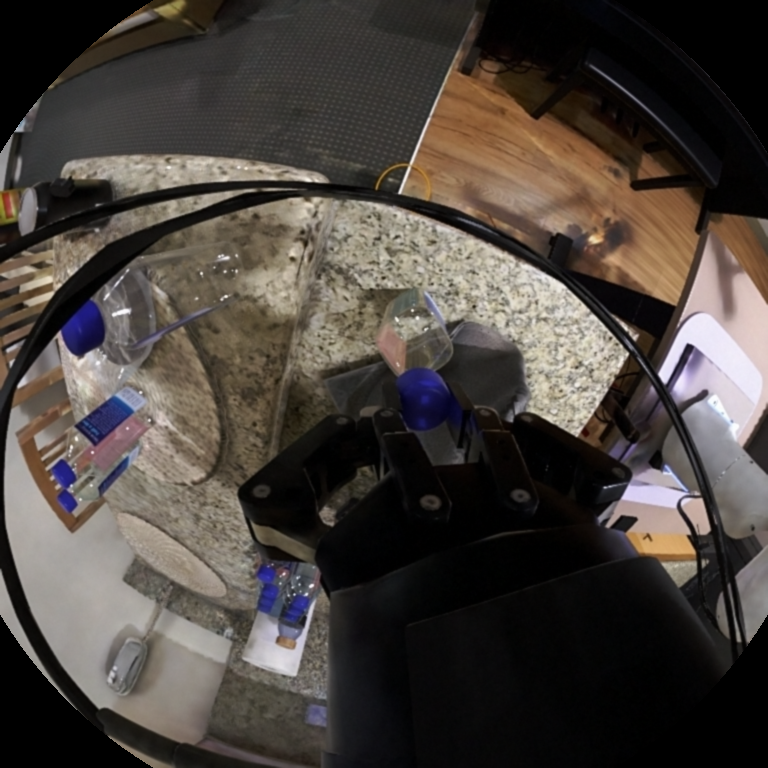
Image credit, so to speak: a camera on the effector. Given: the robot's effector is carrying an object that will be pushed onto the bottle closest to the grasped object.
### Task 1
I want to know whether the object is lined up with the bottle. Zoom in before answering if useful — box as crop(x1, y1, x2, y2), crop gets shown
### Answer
crop(310, 290, 480, 460)
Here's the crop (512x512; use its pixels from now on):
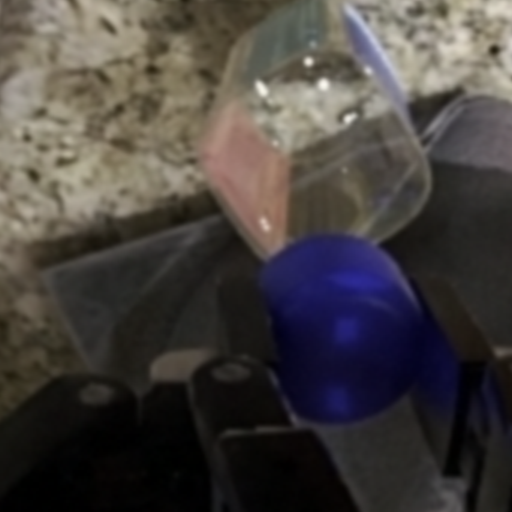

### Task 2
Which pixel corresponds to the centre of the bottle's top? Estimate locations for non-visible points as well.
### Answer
(314, 229)

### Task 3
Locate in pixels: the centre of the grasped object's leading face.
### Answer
(327, 309)

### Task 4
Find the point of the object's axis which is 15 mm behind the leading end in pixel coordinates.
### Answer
(341, 347)

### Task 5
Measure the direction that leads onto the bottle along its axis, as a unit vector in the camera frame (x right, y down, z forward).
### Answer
[0.10, -0.45, 0.89]

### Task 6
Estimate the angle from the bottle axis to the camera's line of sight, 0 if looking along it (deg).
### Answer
23

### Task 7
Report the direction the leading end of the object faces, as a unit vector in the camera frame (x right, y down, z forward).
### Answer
[-0.07, -0.42, 0.91]

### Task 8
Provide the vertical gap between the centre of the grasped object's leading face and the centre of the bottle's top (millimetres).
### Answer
61.7

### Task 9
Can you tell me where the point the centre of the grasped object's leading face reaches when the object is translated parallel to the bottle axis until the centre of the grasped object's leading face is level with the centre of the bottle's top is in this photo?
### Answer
(325, 192)

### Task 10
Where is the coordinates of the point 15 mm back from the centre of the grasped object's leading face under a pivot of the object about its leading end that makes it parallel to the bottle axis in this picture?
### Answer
(327, 350)

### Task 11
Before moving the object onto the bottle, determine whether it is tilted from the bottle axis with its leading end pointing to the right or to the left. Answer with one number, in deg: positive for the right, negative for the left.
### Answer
-9

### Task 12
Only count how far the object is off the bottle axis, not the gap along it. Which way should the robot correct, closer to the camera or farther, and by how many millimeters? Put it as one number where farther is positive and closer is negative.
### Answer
+10.2 mm

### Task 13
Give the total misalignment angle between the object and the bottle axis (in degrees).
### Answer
10
